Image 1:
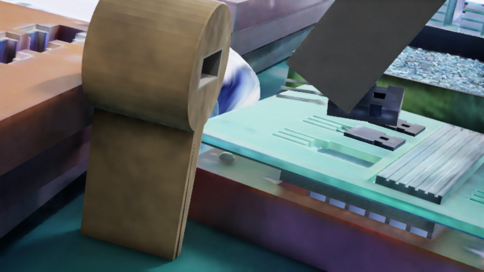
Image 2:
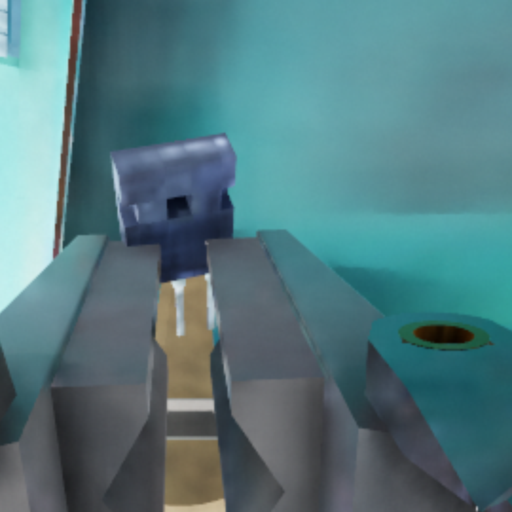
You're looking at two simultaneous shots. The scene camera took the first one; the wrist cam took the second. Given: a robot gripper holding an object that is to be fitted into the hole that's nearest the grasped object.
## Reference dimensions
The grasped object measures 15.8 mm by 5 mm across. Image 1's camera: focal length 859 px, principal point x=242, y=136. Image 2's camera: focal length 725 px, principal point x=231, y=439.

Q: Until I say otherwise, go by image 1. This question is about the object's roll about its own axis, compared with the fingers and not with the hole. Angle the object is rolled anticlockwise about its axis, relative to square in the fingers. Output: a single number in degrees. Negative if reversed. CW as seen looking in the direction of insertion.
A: 13

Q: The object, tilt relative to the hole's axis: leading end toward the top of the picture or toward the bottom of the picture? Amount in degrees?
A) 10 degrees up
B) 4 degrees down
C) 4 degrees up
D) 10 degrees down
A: B

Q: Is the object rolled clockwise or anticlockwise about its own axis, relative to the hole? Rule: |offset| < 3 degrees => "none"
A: Anticlockwise

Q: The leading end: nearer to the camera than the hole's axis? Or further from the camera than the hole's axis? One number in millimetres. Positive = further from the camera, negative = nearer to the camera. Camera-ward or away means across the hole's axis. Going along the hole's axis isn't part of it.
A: -0.1
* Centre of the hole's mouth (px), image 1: x=210, y=68
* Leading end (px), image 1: x=280, y=87
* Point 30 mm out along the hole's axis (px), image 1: x=304, y=90
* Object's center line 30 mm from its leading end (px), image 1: x=378, y=102
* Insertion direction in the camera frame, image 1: [-0.95, -0.24, 0.20]
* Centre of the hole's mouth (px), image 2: x=182, y=418
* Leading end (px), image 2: x=181, y=334
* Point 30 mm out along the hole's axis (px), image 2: x=178, y=307
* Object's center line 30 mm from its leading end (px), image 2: x=175, y=194
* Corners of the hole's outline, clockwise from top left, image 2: x=133, y=400, x=231, y=400, x=232, y=436, x=130, y=437
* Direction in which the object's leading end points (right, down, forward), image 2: [-0.03, 0.53, 0.85]
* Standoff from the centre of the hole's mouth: 22.8 mm
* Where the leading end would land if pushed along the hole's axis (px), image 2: x=183, y=415
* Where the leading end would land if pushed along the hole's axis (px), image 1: x=210, y=70
